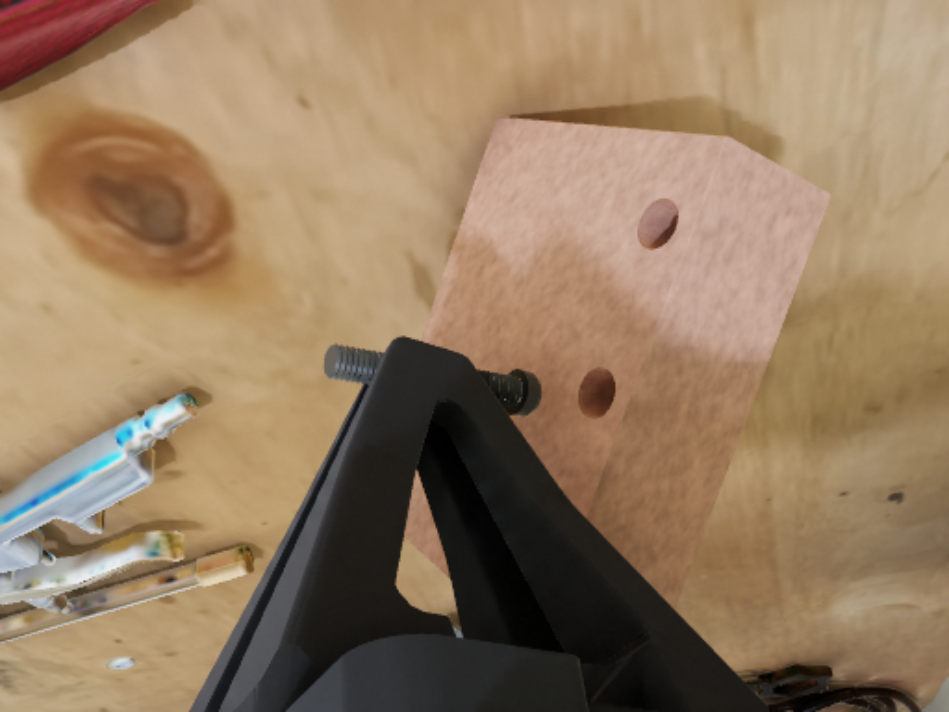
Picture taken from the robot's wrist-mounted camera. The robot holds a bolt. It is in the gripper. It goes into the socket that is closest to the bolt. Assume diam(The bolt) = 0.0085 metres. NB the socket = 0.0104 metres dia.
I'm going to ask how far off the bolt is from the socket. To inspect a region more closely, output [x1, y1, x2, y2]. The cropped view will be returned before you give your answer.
[460, 290, 670, 500]
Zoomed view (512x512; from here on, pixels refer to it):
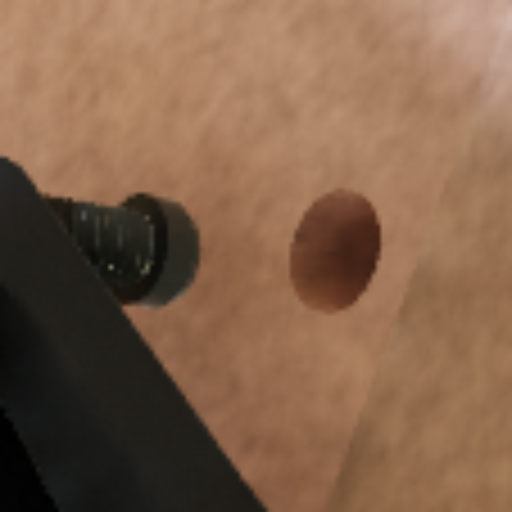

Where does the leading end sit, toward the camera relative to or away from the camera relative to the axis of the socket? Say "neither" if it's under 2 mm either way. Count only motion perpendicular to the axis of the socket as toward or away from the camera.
neither

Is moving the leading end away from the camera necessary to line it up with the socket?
yes

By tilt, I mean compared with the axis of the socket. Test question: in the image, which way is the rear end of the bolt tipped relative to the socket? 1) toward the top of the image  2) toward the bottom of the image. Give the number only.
2

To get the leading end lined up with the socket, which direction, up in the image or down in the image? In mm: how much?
up, 3.6 mm

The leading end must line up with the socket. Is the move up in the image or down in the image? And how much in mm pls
up, 3.6 mm
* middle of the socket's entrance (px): [334, 251]
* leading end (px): [176, 256]
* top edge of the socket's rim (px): [350, 189]
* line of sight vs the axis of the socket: 47°
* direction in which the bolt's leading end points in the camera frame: [0.83, 0.16, 0.53]
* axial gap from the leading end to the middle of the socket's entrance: 16.9 mm
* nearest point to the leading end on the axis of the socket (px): [177, 208]
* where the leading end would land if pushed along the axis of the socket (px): [334, 296]
